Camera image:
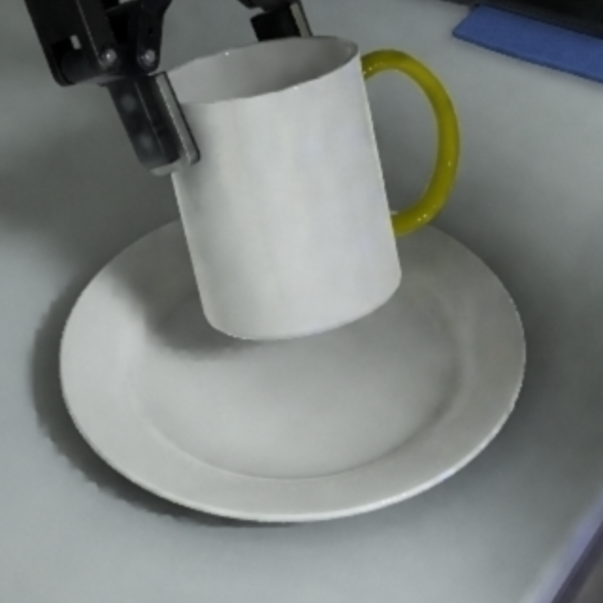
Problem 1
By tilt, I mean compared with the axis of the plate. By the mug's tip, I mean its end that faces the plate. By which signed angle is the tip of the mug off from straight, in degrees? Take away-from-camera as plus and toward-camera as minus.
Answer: -19°

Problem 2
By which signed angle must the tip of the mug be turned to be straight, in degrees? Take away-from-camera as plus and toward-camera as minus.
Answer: +19°

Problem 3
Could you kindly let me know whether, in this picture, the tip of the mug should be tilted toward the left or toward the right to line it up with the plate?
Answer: The tip should be tilted toward the left.

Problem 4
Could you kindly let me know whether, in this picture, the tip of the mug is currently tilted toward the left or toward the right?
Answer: The tip is tilted toward the right.

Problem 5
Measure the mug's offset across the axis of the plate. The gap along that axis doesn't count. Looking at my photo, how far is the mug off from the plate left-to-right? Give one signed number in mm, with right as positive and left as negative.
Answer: +5.2 mm

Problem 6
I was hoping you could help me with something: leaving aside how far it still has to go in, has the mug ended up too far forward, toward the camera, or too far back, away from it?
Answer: back

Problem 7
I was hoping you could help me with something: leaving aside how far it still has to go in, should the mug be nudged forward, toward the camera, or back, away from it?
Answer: forward

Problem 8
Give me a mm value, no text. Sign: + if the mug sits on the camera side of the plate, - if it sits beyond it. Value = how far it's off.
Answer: -8.1
